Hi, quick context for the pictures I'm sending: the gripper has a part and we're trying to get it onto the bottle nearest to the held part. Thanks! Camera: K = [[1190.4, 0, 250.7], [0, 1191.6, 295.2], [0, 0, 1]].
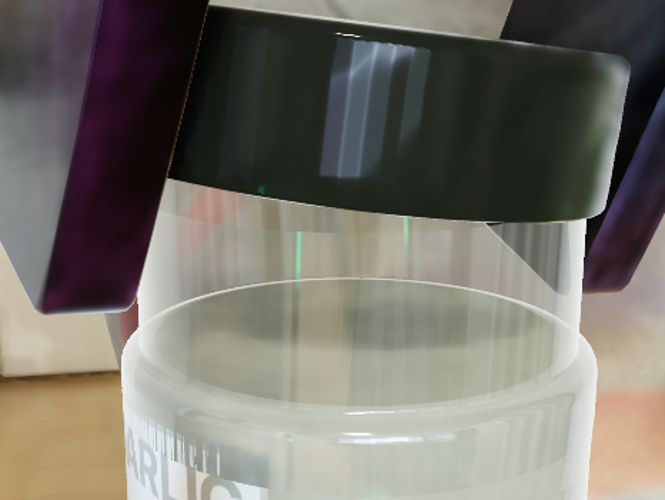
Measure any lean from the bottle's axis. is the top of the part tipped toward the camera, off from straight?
no

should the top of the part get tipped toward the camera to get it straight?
yes

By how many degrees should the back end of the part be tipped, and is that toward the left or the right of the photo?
8°, toward the left.

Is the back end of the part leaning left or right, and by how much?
Right, 8°

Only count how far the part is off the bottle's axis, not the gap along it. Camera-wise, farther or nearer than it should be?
Nearer

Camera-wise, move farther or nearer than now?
Farther

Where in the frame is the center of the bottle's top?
(355, 332)

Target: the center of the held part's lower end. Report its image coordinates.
(335, 168)

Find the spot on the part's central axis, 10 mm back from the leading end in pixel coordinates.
(352, 50)

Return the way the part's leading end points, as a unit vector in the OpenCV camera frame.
[-0.12, 0.96, 0.24]

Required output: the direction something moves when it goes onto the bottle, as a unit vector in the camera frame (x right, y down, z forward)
[0.02, 0.96, 0.28]

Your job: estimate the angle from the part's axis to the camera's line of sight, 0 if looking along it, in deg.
83 deg

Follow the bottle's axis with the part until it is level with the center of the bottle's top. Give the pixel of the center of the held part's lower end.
(335, 341)
